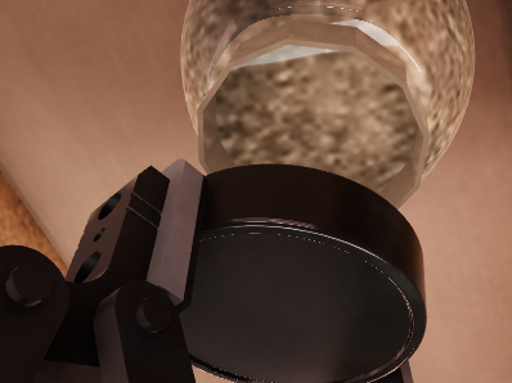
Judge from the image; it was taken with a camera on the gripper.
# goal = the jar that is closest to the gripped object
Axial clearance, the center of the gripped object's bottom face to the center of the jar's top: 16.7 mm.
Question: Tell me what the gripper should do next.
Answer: Tilt the gripped object's tail end 2° left and 9° towards the camera, pivoting on its leading end. Shift the gripped object 22 mm towards the camera. Then slide it straight on.

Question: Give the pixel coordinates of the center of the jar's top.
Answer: (310, 150)

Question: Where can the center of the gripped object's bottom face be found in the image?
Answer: (288, 261)

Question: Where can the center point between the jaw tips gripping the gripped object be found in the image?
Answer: (273, 274)

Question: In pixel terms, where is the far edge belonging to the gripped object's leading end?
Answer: (272, 332)

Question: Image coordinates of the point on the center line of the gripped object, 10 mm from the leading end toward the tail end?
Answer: (282, 296)

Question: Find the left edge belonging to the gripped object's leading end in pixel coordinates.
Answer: (154, 238)

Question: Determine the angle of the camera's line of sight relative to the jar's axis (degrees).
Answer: 32

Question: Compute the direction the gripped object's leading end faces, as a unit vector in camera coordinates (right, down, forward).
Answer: [0.08, -0.63, 0.77]

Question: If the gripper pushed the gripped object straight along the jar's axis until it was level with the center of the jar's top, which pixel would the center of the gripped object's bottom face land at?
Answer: (297, 218)

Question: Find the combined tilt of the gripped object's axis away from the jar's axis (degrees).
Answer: 9
